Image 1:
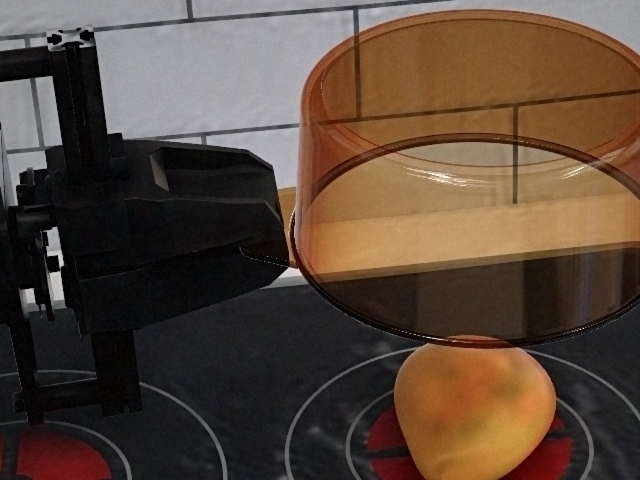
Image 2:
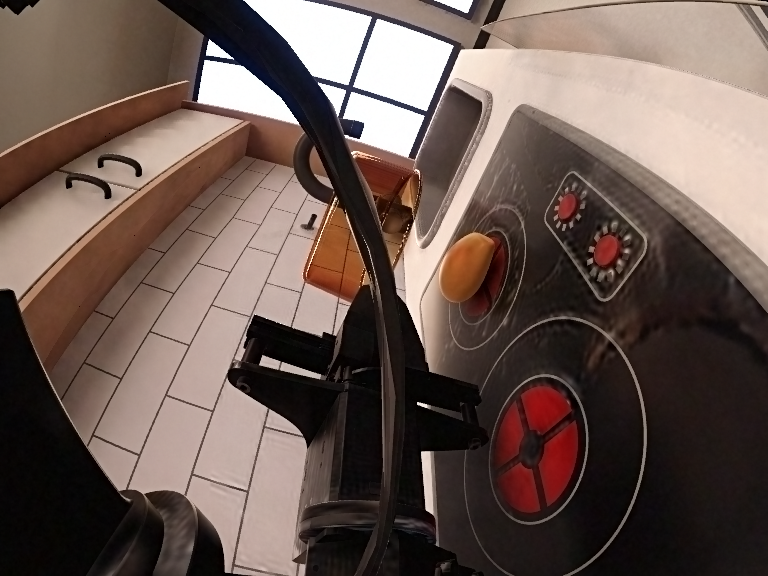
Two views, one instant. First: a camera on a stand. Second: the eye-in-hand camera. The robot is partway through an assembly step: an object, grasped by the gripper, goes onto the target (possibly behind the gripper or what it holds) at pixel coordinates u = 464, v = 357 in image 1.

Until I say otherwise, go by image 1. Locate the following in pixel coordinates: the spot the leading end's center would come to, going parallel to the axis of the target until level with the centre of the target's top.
(478, 365)
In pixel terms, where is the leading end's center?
(478, 233)
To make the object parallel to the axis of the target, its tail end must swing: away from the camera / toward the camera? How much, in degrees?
Away, 5°
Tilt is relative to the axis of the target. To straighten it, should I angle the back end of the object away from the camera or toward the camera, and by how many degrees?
Away from the camera, 5 degrees
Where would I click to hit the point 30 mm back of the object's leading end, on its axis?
(482, 116)
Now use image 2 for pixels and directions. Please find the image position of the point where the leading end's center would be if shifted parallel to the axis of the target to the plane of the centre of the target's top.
(446, 257)
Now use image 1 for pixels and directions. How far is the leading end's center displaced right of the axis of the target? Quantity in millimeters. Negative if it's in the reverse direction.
3
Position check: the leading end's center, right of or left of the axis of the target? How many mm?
Right, 3 mm
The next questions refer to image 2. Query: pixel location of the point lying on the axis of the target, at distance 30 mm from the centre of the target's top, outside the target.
(396, 250)
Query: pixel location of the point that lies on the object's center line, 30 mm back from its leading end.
(339, 219)
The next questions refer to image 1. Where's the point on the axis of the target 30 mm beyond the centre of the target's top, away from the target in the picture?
(463, 249)
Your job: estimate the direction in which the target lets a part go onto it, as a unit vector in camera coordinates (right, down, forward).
[0.05, 0.87, 0.49]
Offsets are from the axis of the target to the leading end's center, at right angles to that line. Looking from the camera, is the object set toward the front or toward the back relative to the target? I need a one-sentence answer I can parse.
It is set toward the front.
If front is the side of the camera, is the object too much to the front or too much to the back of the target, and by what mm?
Too much to the front, 3 mm.
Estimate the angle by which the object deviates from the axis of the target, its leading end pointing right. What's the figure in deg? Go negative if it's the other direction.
-2
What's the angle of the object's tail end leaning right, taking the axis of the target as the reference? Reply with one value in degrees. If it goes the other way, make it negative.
2
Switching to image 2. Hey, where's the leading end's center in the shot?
(388, 239)
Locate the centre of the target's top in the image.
(444, 265)
